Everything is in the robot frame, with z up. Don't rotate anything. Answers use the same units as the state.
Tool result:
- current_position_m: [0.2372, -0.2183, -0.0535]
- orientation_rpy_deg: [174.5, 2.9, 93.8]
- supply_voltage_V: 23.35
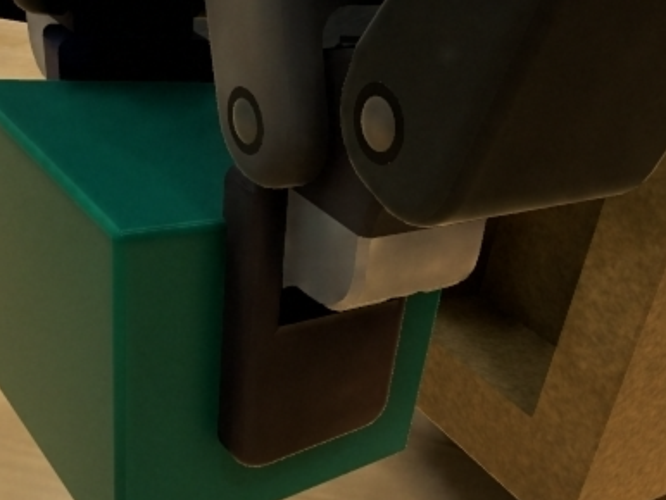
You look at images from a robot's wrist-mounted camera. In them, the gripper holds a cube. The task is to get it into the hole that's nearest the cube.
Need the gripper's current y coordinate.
-0.2183

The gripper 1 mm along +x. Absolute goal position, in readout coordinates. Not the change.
[0.2382, -0.2183, -0.0535]
